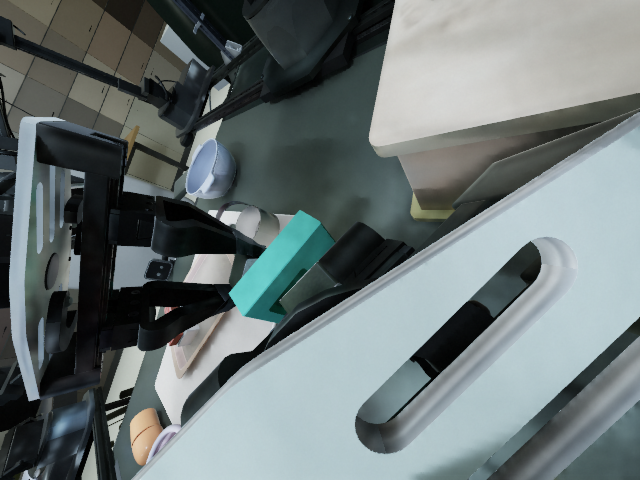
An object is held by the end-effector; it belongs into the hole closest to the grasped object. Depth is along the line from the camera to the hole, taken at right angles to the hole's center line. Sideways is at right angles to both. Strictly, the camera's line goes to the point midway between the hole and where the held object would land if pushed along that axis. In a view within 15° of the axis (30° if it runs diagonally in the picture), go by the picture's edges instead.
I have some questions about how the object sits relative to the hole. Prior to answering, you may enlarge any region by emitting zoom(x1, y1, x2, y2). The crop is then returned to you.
zoom(180, 210, 360, 390)
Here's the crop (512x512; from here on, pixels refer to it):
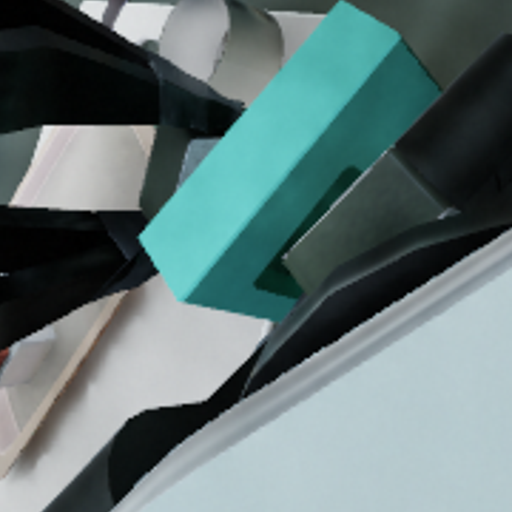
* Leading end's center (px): (361, 206)
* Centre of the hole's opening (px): (339, 242)
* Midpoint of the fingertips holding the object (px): (397, 239)
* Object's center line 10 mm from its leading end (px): (386, 235)
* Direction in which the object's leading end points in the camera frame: [-0.65, -0.62, 0.43]
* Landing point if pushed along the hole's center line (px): (342, 188)
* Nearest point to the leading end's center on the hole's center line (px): (357, 260)
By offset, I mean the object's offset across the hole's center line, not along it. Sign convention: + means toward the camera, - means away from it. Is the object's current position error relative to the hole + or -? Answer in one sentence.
The error is +.
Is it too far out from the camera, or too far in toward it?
Too far in toward the camera, 17.3 mm.
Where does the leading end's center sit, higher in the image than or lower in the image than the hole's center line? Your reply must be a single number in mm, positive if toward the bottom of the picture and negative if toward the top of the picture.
-10.8
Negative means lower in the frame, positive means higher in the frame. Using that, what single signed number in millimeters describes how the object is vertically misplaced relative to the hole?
+10.8 mm
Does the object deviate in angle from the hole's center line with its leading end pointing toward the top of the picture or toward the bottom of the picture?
Up
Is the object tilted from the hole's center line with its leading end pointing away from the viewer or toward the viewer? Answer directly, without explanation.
Toward
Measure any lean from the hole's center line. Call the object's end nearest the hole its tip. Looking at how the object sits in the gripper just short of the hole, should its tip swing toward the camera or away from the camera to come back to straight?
Its tip should swing 14° away from the camera.
